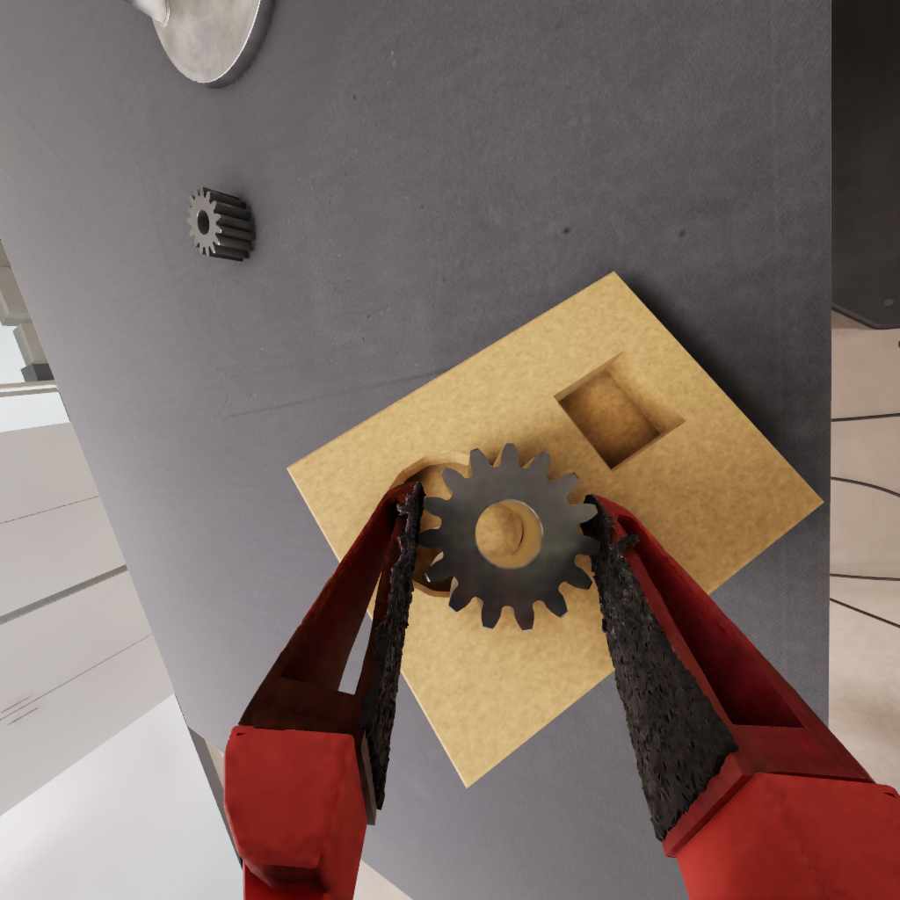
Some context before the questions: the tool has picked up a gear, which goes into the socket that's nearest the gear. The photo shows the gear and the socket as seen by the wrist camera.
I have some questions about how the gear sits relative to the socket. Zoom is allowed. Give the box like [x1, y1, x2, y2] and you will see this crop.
[340, 260, 790, 710]
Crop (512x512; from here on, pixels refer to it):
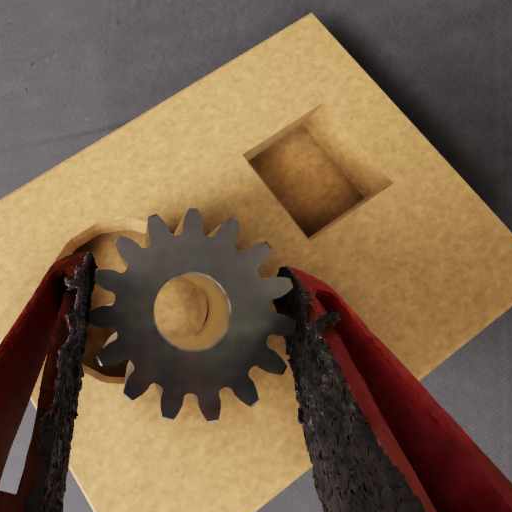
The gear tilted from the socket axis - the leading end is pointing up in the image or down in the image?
up
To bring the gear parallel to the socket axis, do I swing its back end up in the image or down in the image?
up
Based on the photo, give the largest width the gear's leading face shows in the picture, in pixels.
167
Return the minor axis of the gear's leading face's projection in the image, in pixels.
161
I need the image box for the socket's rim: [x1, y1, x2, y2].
[43, 218, 206, 383]
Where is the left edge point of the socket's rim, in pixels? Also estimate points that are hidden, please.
[43, 297]
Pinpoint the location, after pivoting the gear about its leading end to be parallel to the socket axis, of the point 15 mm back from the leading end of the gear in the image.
[187, 304]
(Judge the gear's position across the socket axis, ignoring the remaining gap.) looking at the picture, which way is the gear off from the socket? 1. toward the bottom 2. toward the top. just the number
1
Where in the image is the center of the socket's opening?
[125, 297]
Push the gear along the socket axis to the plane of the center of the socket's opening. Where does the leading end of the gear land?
[176, 308]
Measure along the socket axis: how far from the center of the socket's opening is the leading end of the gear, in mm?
Can't tell exactly when looking along the axis: roughly 0 to 11 mm. A side view would help.
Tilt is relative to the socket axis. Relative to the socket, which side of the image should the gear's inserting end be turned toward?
Left
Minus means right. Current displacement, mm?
-13.9 mm
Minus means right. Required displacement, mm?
13.9 mm
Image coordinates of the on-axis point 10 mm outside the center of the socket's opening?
[125, 294]
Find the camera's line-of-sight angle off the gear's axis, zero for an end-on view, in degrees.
6
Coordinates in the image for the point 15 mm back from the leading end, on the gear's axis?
[185, 309]
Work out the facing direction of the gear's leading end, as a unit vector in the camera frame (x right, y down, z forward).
[0.02, 0.19, 0.98]
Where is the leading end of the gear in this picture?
[179, 307]
